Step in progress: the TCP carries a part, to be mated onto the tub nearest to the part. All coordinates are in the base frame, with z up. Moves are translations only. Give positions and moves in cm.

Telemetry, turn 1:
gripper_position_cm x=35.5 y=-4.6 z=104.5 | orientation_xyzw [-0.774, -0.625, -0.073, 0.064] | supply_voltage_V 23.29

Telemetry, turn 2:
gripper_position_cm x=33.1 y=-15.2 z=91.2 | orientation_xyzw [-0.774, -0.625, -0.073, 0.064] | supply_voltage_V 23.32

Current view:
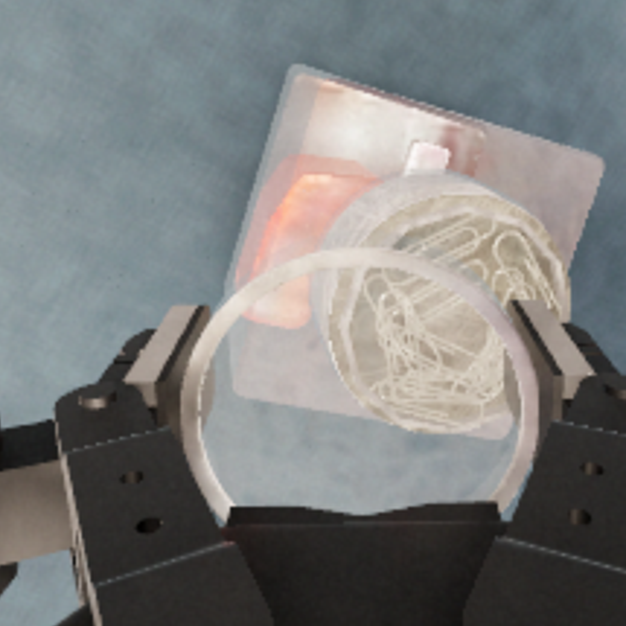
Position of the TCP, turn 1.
x=35.5 y=-4.6 z=104.5
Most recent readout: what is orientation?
[-0.774, -0.625, -0.073, 0.064]
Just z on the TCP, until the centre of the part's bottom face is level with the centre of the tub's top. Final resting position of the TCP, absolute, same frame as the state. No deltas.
x=33.1 y=-15.2 z=88.5
